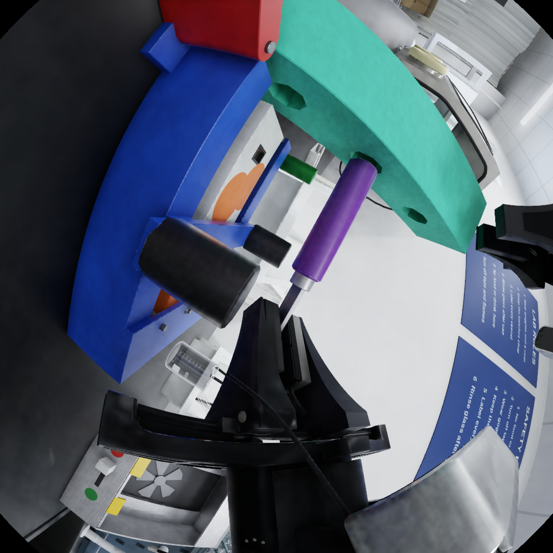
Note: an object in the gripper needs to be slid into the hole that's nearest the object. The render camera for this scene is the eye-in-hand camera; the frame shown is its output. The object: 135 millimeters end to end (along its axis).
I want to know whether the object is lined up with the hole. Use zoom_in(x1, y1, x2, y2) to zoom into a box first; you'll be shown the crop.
zoom_in(300, 150, 430, 280)
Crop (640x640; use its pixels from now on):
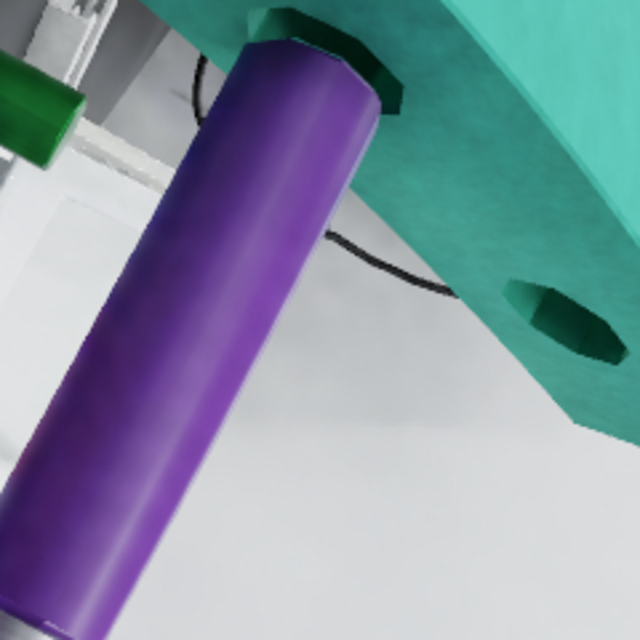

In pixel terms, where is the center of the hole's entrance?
(324, 62)

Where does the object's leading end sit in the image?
(317, 76)

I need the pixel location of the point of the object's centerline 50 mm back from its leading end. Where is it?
(133, 423)

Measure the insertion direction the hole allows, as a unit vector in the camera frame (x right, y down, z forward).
[0.50, -0.85, -0.16]

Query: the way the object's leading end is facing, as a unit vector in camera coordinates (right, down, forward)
[0.48, -0.87, -0.10]

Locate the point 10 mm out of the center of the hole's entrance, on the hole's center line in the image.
(288, 125)

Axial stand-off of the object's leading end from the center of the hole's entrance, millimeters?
2.4 mm

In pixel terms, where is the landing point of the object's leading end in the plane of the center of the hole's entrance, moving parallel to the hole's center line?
(325, 61)

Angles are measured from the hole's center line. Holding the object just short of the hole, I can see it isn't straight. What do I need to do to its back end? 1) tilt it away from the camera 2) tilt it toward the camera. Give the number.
1

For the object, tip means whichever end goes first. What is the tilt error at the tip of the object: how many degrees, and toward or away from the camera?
3° away from the camera

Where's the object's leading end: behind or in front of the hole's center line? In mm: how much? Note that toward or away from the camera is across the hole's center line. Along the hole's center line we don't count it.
in front, 0.4 mm

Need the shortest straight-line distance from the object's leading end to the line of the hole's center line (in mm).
0.4 mm
